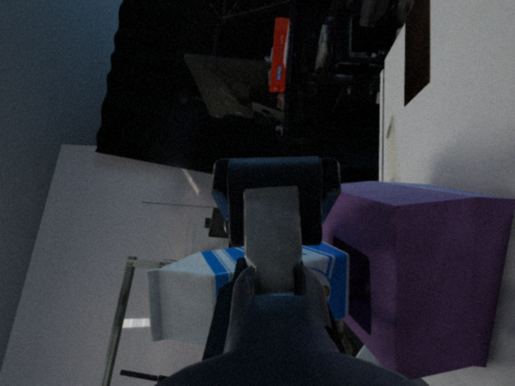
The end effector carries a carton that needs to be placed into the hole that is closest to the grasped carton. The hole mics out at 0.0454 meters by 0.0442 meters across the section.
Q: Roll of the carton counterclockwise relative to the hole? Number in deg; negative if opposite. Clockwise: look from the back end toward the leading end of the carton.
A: -1
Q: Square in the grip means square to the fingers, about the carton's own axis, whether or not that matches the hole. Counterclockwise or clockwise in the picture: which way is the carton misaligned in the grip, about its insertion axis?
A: clockwise
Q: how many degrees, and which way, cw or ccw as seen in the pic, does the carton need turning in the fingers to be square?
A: 5° ccw
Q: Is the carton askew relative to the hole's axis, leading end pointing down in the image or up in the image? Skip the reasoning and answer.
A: up
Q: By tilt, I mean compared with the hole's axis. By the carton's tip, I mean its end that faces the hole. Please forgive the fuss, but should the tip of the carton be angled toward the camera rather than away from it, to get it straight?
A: Yes
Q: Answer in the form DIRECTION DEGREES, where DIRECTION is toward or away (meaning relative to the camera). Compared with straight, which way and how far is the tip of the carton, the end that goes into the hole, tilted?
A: away 10
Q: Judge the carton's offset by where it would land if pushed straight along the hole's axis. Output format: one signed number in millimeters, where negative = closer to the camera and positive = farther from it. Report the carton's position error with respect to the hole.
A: 10.9
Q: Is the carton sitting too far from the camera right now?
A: Yes
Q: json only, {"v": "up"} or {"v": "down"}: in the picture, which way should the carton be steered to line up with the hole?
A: {"v": "down"}
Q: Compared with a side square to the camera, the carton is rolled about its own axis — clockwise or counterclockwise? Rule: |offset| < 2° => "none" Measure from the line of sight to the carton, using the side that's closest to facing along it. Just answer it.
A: clockwise
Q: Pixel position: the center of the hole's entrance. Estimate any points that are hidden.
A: (349, 281)
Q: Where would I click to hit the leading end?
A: (331, 273)
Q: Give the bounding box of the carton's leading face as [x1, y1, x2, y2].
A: [315, 236, 351, 318]
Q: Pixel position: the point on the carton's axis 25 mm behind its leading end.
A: (294, 280)
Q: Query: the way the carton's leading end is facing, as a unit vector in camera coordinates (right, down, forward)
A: [0.94, -0.07, 0.34]
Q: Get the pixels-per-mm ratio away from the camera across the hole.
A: 0.7
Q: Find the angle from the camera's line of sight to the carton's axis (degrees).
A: 59
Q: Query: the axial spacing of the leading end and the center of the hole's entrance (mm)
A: 6.1
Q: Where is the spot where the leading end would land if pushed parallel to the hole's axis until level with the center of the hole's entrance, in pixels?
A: (340, 272)
